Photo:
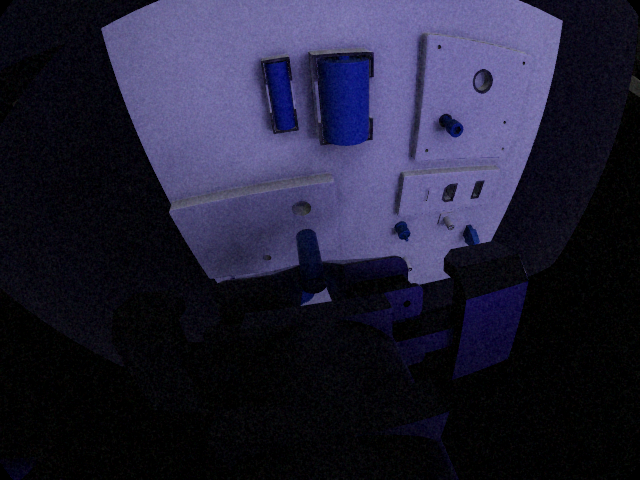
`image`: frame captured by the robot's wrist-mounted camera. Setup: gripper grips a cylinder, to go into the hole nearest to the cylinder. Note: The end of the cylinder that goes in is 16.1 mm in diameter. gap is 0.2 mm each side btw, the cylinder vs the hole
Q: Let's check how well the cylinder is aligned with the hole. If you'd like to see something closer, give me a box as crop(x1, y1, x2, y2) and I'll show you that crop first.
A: crop(240, 180, 390, 330)
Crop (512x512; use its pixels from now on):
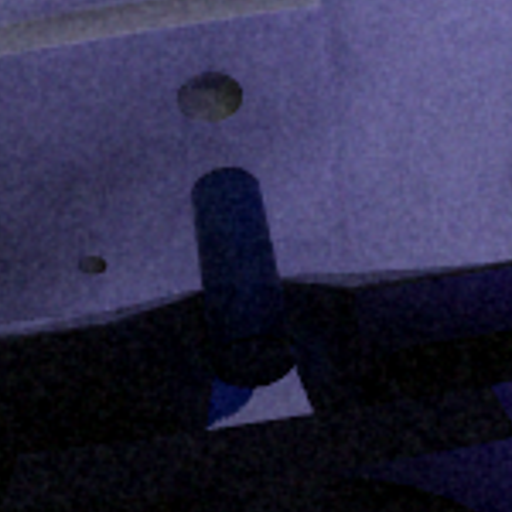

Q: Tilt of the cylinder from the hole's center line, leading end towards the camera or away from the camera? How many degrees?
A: away, 5°

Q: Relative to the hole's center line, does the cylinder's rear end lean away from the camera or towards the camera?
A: towards

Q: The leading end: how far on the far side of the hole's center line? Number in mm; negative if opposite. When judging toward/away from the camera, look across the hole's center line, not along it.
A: -2.3

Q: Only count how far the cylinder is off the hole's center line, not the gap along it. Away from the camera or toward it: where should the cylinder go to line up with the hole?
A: Away from it

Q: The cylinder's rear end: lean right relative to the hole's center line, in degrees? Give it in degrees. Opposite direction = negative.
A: 1

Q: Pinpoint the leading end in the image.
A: (225, 193)

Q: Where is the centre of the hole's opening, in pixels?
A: (209, 98)

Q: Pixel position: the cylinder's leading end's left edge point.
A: (190, 198)

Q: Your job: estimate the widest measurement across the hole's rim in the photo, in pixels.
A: 66 px

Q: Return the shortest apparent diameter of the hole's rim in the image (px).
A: 49 px

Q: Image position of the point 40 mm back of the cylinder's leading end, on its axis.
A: (247, 326)

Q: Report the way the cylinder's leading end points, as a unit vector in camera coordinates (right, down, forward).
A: [-0.14, -0.66, 0.73]

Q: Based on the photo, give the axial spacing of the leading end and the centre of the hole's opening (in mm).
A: 36.3 mm

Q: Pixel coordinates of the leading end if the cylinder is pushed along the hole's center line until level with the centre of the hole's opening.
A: (211, 91)

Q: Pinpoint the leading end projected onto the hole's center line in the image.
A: (223, 200)
